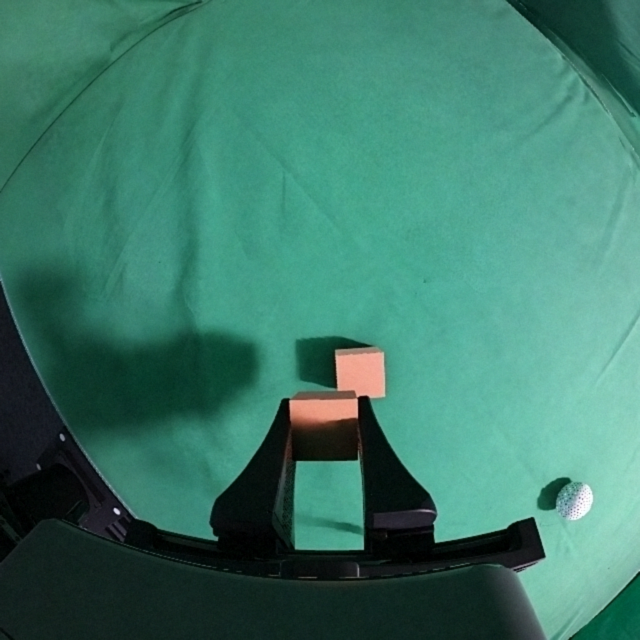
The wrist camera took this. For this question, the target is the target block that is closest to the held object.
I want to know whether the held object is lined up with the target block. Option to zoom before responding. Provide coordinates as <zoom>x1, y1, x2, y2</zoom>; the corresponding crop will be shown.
<zoom>200, 270, 390, 460</zoom>
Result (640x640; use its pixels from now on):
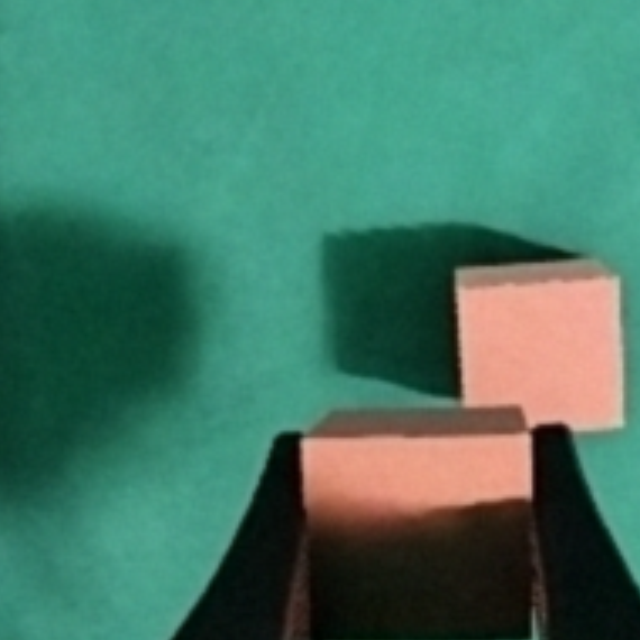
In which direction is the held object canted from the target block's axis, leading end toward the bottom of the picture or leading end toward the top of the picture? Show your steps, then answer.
Leading end at (428, 497)
20 mm back along its center line: (421, 526)
If it were straight, that would be at (426, 543)
The difference has a component of 16.4 px toward the top of the picture
At about 6.38 px/mm, that's 16.4 / 6.38 = 2.6 mm
Its back end leans asin(2.6 / 20) = 7° that way, so its leading end points toward the bottom of the picture
So: Down
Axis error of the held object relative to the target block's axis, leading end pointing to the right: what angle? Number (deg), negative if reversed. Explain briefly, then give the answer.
Leading end at (428, 497)
20 mm back along its center line: (421, 526)
If it were straight, that would be at (426, 543)
The difference has a component of 4.6 px to the left
At about 7.01 px/mm, that's 4.6 / 7.01 = 0.7 mm
Its back end leans asin(0.7 / 20) = 2° that way, so its leading end points to the right
So: 2
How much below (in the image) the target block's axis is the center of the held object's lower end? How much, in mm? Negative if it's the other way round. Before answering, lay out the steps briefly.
Leading end at (428, 497), target block at (541, 359)
Gap along the axis ≈ 33.1 mm
Pushed straight on, it lands at (431, 438)
Its miss has a component of 79.2 px toward the bottom of the picture
Scale that way ≈ 5.06 px/mm
Offset = 79.2 / 5.06 = 15.7 mm
So: 15.7
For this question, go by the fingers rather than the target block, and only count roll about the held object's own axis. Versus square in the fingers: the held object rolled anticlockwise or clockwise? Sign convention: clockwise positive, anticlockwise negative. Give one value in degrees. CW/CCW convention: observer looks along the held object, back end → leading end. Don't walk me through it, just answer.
1
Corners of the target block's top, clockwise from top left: (455, 287), (619, 275), (624, 428), (464, 440)
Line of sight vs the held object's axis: 13°
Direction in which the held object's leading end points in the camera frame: [0.07, 0.09, 0.99]
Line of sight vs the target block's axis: 13°
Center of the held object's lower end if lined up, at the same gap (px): (560, 404)
